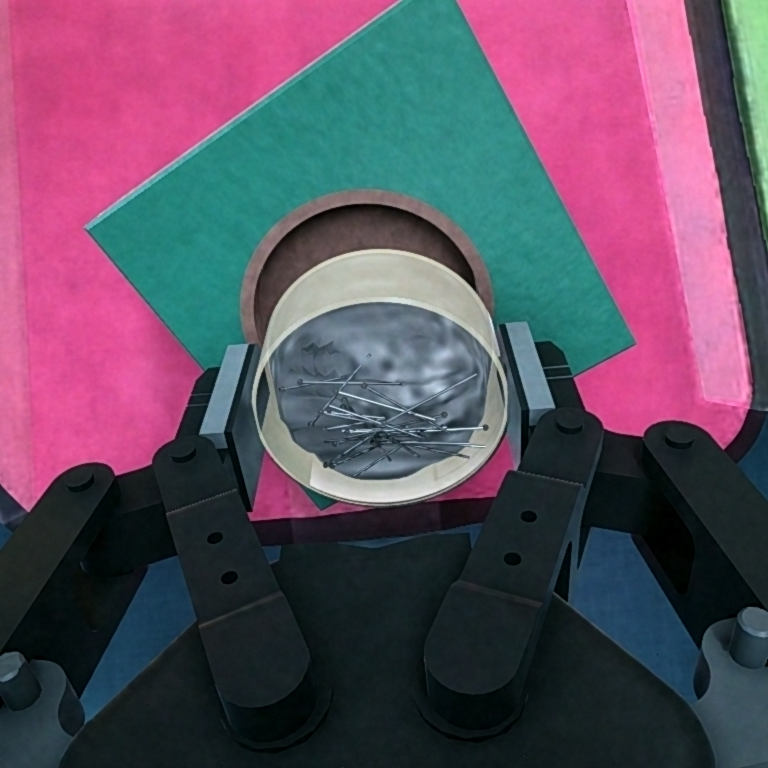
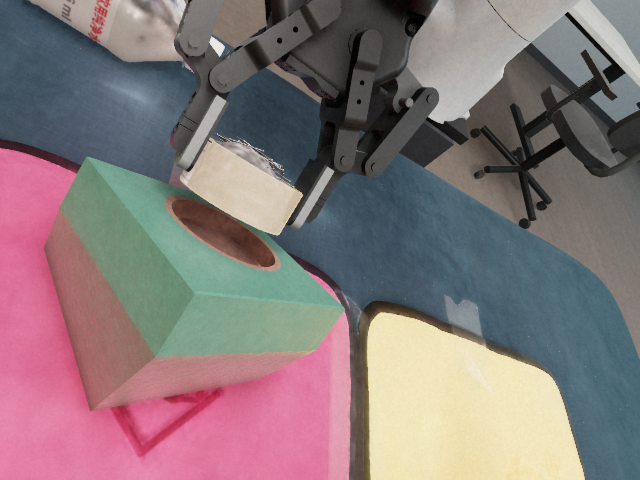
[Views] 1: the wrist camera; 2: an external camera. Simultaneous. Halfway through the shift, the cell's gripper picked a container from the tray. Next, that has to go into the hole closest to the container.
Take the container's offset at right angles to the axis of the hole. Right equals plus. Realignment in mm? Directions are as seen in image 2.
4.7 mm
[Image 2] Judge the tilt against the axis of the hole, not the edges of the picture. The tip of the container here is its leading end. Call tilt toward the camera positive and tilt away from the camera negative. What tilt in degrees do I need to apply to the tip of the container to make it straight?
-6°
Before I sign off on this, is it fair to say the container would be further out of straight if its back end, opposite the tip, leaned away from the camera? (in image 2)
Yes
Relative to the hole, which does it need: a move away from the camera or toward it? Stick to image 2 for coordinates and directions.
toward
